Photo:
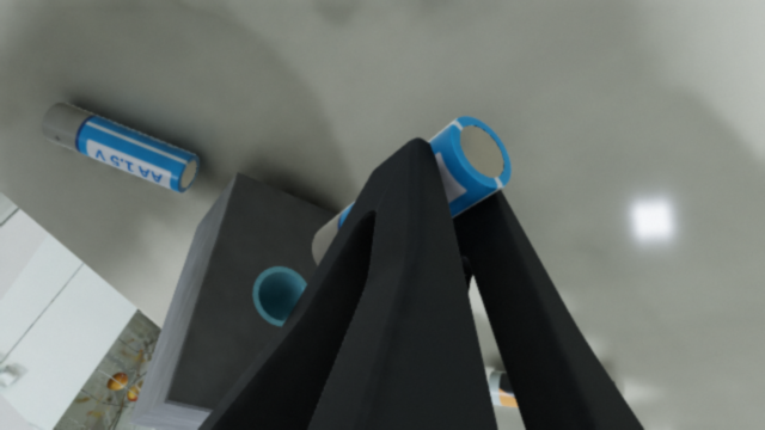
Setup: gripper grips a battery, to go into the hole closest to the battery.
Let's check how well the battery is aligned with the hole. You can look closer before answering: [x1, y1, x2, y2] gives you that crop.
[180, 80, 530, 430]
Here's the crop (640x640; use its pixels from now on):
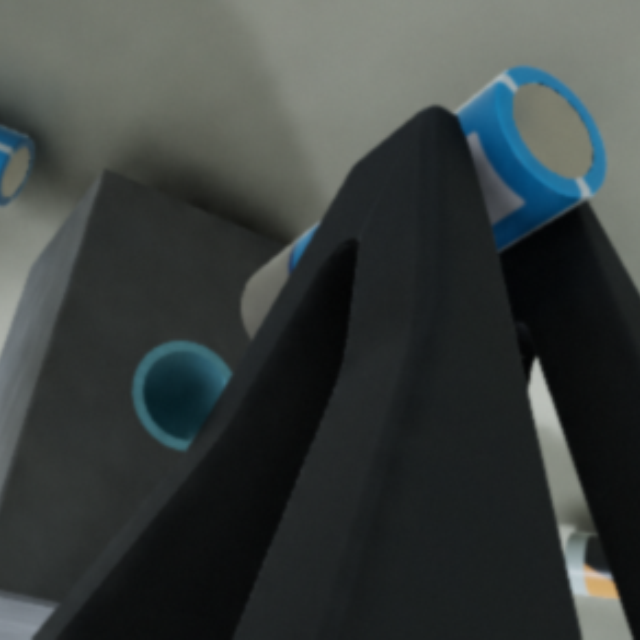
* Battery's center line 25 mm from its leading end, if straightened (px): (393, 240)
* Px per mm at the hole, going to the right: 6.0
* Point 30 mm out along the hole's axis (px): (280, 328)
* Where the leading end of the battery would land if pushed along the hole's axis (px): (175, 398)
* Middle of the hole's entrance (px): (187, 394)
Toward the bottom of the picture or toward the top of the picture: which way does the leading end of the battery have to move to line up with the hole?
Up
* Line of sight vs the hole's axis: 30°
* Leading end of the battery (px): (283, 320)
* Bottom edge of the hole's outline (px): (183, 440)
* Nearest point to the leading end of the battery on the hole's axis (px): (296, 317)
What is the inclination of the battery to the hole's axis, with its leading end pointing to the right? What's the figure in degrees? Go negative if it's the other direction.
0
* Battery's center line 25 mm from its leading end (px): (395, 241)
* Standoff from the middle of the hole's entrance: 34.5 mm
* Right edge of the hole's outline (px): (229, 403)
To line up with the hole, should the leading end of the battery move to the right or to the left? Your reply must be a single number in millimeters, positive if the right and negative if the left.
+2.0
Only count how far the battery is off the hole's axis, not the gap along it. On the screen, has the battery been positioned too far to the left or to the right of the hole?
It has been positioned too far to the left.
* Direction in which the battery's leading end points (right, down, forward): [-0.56, 0.41, 0.72]
